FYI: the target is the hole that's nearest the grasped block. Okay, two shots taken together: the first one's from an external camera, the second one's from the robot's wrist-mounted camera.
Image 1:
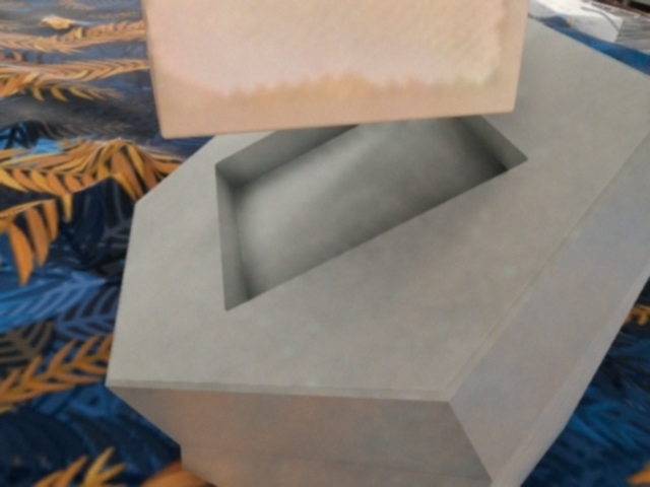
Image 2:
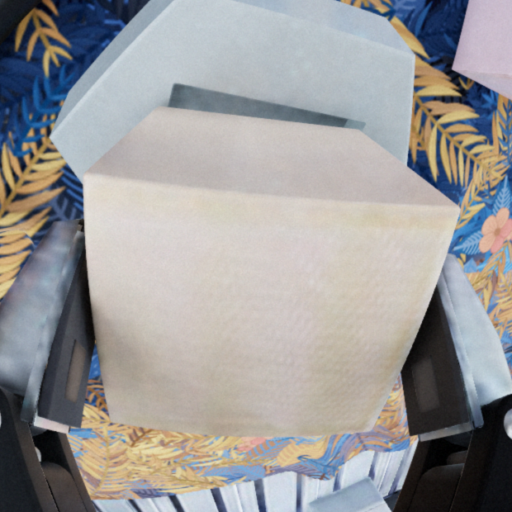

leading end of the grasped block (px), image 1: (305, 94)
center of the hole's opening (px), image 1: (336, 162)
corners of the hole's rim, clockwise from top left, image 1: (214, 163), (415, 55), (529, 159), (225, 312)
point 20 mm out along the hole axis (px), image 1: (296, 86)
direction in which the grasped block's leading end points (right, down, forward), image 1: [0.00, 0.90, 0.43]
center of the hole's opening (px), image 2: (246, 174)
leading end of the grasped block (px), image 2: (248, 213)
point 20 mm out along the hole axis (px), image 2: (251, 223)
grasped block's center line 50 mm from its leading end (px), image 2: (257, 321)
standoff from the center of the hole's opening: 17.2 mm
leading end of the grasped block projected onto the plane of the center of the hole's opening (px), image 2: (243, 172)
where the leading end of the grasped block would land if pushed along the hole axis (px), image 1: (338, 158)

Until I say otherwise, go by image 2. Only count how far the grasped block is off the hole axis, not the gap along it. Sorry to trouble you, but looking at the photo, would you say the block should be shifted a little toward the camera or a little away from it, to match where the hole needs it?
away

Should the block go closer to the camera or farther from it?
Farther

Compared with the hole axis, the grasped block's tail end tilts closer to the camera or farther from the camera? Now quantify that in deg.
closer, 29°

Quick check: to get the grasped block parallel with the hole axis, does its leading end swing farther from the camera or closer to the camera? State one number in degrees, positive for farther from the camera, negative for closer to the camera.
-29

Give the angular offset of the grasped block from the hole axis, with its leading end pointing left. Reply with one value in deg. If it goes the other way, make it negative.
0

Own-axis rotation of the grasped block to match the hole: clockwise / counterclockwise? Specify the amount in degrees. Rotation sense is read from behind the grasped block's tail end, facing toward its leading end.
clockwise, 9°

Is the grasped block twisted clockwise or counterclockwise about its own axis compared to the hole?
counterclockwise
